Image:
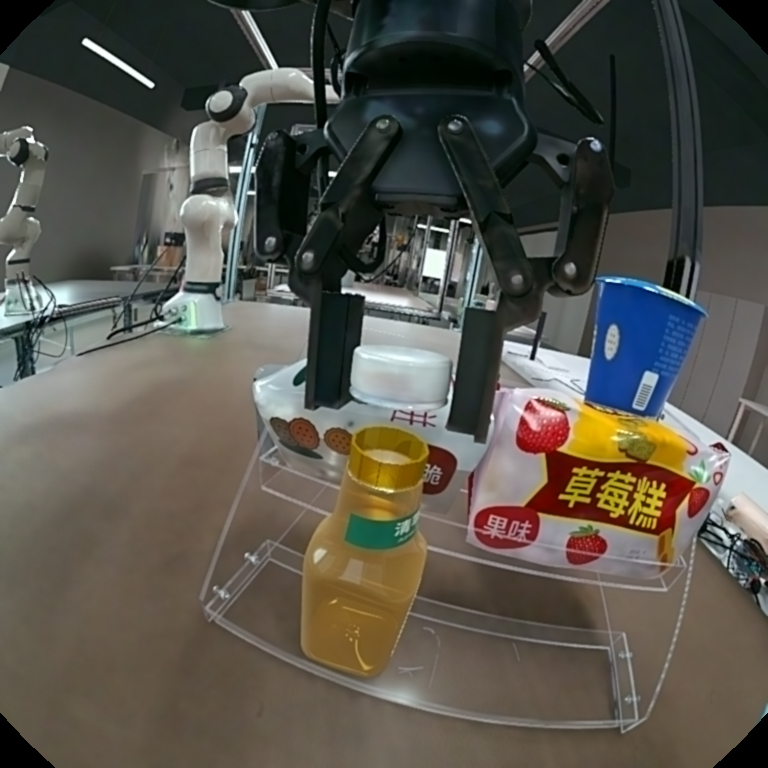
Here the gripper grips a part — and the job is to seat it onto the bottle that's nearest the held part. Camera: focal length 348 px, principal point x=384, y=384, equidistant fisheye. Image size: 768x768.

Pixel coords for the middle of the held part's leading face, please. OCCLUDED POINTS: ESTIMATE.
x=399, y=395
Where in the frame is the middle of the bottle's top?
x=390, y=443
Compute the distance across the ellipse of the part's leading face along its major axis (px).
99 px
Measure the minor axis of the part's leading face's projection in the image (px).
26 px
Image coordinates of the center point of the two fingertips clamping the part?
x=395, y=423
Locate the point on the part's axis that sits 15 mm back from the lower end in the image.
x=403, y=357
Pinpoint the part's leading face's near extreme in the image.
x=395, y=410
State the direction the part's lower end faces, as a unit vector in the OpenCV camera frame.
[-0.11, 0.97, 0.23]
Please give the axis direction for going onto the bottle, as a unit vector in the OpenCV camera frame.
[-0.16, 0.93, 0.32]
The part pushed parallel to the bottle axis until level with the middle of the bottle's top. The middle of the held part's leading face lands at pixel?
x=389, y=443
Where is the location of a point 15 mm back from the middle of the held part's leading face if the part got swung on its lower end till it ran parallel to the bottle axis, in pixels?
x=405, y=359
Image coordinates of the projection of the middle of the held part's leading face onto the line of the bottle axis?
x=399, y=395
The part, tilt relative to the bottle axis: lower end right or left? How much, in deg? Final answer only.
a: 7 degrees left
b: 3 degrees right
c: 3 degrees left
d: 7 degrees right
b
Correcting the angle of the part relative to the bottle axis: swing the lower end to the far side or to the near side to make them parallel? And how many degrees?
far side, 5 degrees
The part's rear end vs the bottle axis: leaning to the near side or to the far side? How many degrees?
far side, 5 degrees
